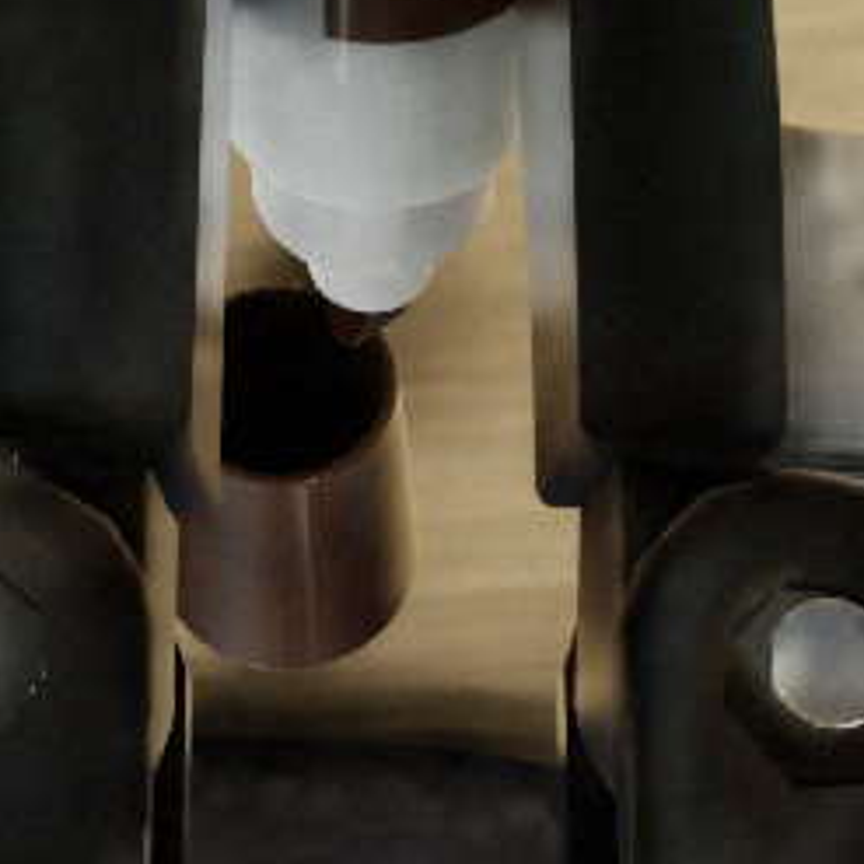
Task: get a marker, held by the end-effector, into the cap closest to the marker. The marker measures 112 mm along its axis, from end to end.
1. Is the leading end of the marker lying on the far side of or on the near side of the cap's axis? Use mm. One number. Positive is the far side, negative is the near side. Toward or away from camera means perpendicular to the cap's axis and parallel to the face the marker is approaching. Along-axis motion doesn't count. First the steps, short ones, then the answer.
Leading end at (374, 330), cap at (280, 380)
Gap along the axis ≈ 22.5 mm
Pushed straight in, it lands at (372, 526)
Its miss has a component of 148.0 px to the near side
Scale that way ≈ 13.76 px/mm
Offset = 148.0 / 13.76 = 10.8 mm
So: -10.8
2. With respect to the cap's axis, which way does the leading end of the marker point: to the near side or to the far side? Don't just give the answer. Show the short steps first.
If it were straight, the marker would be seen about 33° from end-on
It's seen about 36° from end-on
Its tail end leans 36 - 33 = 3° to the far side, so its leading end points to the near side
So: near side
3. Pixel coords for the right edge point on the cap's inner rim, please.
(388, 377)
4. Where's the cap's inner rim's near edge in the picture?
(281, 475)
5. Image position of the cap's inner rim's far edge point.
(280, 290)
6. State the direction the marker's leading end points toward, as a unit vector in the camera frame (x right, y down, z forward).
[-0.04, 0.68, 0.73]
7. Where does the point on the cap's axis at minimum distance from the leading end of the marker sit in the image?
(271, 175)
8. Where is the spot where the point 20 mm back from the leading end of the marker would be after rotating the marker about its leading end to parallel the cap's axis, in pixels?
(377, 107)
